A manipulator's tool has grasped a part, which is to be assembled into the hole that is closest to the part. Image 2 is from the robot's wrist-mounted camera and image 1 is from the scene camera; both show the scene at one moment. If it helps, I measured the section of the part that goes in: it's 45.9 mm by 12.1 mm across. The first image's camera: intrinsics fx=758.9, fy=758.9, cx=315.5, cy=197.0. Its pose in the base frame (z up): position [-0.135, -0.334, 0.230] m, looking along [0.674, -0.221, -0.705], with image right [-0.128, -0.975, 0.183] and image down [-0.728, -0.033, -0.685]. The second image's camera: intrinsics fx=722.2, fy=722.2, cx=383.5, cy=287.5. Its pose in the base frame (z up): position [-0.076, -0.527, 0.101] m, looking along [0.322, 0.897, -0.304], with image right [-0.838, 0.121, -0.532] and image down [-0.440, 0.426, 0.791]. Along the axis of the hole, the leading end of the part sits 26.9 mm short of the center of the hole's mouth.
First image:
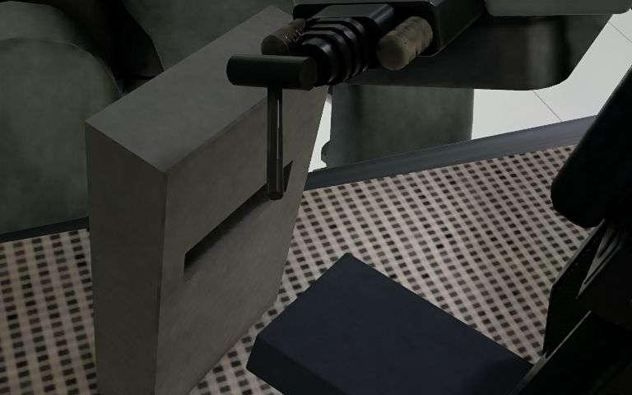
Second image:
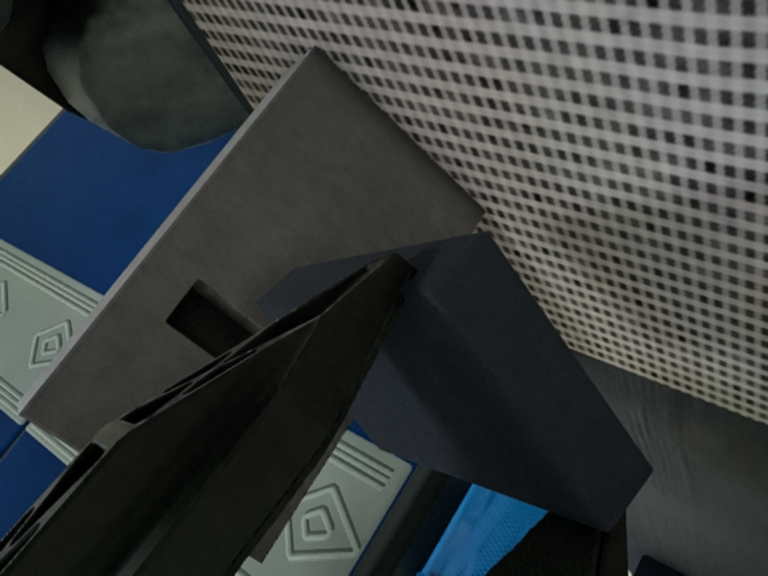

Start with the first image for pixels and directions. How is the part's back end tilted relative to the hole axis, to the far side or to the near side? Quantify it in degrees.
0 degrees
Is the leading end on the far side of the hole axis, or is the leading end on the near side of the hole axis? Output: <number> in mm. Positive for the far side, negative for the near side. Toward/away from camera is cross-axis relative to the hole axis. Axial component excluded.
0
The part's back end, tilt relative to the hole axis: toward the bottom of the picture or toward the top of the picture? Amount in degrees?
1 degree up
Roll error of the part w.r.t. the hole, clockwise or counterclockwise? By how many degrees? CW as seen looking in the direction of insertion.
12 degrees clockwise
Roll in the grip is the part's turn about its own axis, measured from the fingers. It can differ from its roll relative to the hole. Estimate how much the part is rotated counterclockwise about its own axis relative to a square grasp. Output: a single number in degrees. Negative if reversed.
-6
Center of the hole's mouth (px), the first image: [240, 219]
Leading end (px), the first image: [299, 305]
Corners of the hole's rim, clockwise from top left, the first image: [185, 253], [293, 159], [286, 191], [182, 285]
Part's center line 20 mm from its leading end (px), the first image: [363, 347]
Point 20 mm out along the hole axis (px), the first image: [299, 258]
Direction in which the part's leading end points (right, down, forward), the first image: [-0.82, -0.50, 0.28]
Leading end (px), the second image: [338, 360]
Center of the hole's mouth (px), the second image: [256, 355]
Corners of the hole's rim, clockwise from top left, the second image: [198, 278], [339, 385], [311, 427], [164, 321]
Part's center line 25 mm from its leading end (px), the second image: [389, 369]
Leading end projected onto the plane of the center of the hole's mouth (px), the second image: [296, 354]
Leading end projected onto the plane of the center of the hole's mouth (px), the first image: [218, 251]
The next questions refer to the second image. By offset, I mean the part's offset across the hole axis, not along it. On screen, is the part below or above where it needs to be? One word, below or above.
above
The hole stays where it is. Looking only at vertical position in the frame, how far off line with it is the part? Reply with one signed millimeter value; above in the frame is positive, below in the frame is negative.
+2 mm
